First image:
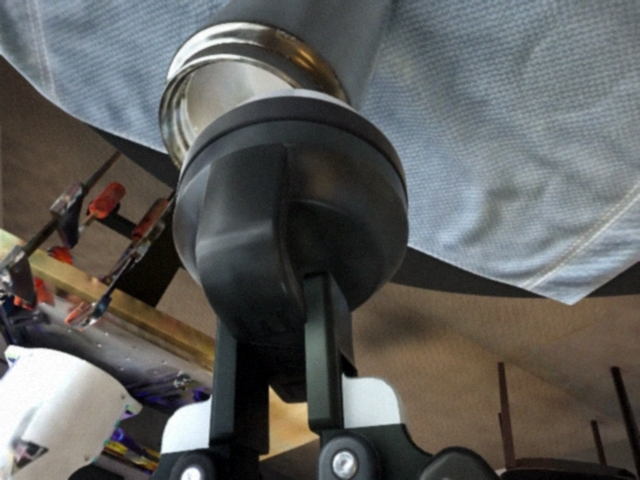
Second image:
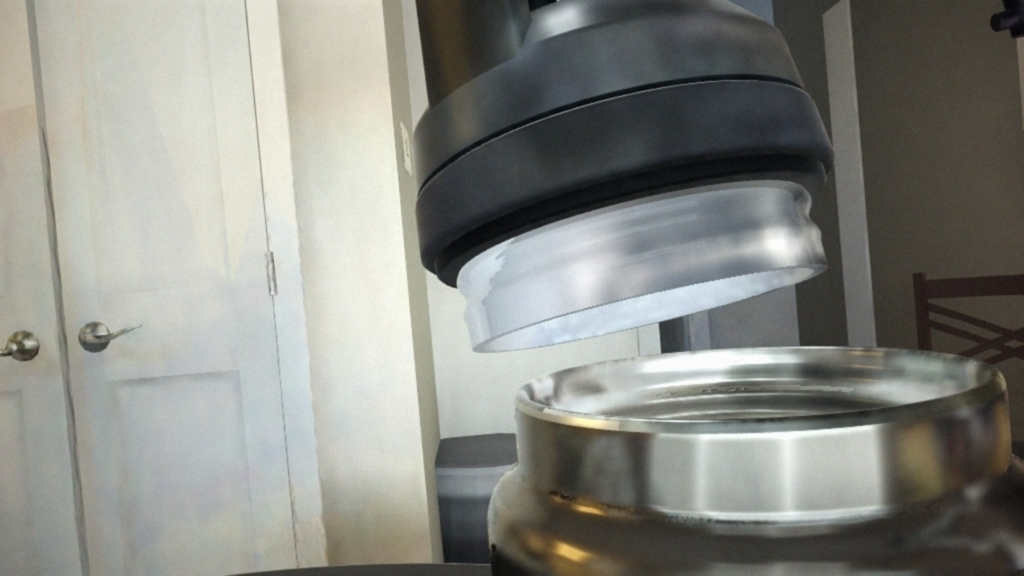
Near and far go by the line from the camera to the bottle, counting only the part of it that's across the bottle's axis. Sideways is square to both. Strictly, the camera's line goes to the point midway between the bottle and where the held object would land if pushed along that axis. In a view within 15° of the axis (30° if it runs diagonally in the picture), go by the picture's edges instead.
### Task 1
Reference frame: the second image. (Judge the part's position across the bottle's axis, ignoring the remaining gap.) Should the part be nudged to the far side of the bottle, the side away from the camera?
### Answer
No
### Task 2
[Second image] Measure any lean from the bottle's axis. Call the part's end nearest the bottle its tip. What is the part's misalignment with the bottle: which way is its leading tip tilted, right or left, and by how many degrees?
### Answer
Right, 10 degrees
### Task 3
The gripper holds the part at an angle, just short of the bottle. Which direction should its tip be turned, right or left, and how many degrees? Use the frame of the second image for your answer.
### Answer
Left, 10 degrees
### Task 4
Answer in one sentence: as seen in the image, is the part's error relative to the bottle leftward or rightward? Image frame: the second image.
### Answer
Its error is leftward.
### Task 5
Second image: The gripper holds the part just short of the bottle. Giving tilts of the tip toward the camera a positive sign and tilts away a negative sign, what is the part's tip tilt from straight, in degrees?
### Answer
+8°
